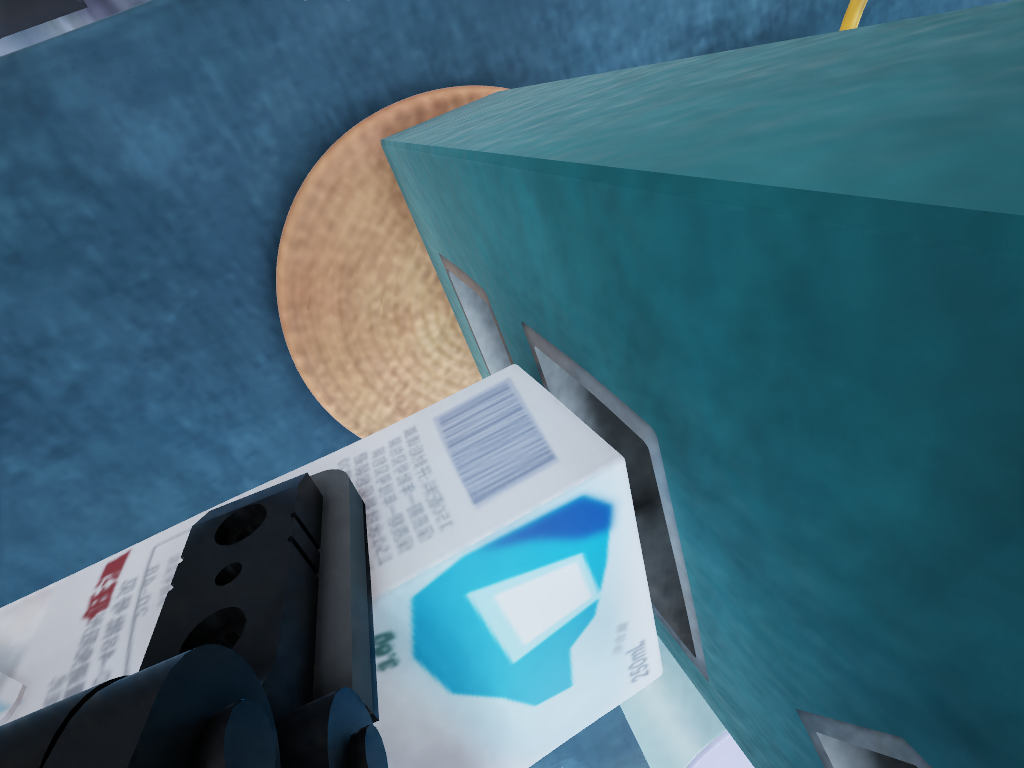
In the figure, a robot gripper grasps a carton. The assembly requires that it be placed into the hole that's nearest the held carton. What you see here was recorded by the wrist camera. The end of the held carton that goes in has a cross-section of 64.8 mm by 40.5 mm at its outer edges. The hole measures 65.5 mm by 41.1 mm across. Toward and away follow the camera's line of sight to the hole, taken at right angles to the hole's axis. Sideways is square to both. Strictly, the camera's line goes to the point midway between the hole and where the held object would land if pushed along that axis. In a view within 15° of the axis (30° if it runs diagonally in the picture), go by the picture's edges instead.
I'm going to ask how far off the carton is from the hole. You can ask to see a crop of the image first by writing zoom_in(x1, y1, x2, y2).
zoom_in(180, 190, 720, 730)
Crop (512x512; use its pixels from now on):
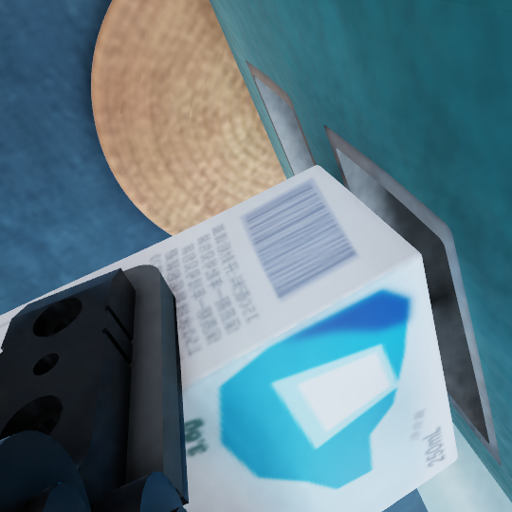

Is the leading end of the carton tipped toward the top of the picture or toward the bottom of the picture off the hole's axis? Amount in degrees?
0°

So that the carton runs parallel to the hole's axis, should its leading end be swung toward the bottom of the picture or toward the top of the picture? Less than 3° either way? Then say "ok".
ok

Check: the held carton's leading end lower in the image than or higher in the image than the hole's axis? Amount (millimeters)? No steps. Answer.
0.0 mm

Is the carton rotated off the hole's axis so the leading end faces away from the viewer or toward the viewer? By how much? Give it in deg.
Away, 5°

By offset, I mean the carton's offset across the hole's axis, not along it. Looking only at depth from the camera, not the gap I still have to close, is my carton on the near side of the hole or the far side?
It's on the far side.

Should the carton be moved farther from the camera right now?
No

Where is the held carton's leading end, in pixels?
x=389, y=311

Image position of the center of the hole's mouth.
x=413, y=297

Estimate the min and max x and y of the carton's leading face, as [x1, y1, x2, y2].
[318, 161, 461, 460]

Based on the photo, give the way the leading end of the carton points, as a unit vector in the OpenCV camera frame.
[0.88, -0.42, 0.24]

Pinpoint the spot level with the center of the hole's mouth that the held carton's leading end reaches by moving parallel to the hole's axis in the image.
x=411, y=298

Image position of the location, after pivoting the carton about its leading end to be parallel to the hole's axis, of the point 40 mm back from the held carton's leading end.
x=230, y=405
